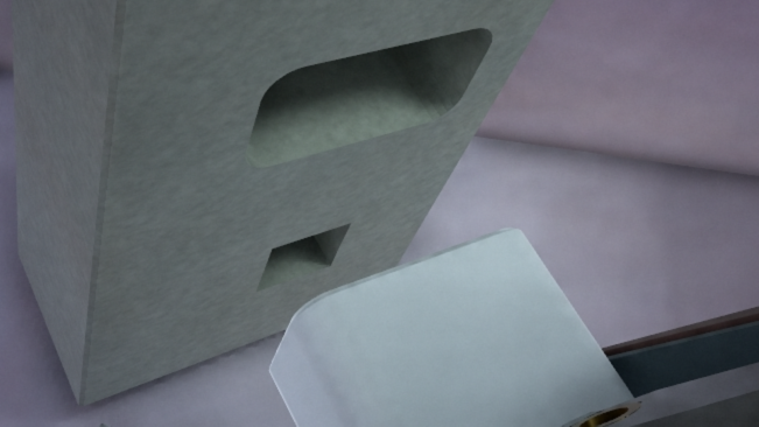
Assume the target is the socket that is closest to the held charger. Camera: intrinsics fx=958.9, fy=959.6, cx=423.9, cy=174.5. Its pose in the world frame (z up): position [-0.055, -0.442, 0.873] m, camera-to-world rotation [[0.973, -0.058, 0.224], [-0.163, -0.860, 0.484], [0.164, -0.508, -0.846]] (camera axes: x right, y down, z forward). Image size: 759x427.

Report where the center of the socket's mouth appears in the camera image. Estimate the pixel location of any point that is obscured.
[372, 98]
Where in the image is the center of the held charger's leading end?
[396, 295]
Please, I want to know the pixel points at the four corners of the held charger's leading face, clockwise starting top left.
[294, 299], [529, 215], [473, 292], [258, 378]
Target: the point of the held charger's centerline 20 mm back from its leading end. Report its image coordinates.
[461, 405]
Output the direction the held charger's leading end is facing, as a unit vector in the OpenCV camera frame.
[-0.50, -0.77, 0.39]
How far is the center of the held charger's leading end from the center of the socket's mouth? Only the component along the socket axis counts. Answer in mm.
30.2 mm
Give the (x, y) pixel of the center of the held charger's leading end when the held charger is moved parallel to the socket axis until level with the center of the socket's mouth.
[312, 146]
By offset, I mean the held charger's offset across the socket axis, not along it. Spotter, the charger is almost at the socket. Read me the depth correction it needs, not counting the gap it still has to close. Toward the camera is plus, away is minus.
+4.2 mm
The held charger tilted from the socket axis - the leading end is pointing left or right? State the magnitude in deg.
left, 1°
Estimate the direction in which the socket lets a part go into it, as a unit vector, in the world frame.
[-0.34, 0.94, 0.00]
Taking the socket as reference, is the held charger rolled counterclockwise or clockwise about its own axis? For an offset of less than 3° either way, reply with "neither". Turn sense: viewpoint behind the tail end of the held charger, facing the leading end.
neither
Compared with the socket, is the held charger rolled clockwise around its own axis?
yes
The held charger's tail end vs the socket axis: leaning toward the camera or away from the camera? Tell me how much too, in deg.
toward, 1°
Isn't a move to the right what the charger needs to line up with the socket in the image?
Yes
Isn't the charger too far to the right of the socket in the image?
No
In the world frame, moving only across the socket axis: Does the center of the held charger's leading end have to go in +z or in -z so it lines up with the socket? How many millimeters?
+z, 8.6 mm
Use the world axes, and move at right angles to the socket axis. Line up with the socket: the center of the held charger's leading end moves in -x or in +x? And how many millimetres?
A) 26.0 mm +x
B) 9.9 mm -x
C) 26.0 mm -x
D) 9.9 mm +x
D
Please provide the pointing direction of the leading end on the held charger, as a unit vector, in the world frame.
[-0.35, 0.94, -0.02]
